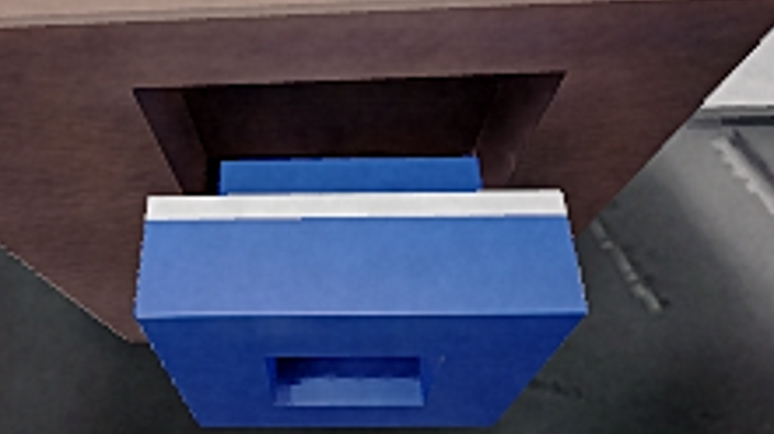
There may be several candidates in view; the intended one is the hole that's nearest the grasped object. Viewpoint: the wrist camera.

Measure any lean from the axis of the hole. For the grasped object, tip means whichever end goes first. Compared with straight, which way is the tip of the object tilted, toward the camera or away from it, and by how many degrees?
Away from the camera, 8.8°

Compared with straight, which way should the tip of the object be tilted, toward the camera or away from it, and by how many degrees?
Toward the camera, 8.8°

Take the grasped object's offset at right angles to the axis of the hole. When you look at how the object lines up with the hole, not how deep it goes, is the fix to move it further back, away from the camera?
No

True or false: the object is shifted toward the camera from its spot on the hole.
False

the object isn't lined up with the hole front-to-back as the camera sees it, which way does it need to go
forward, toward the camera
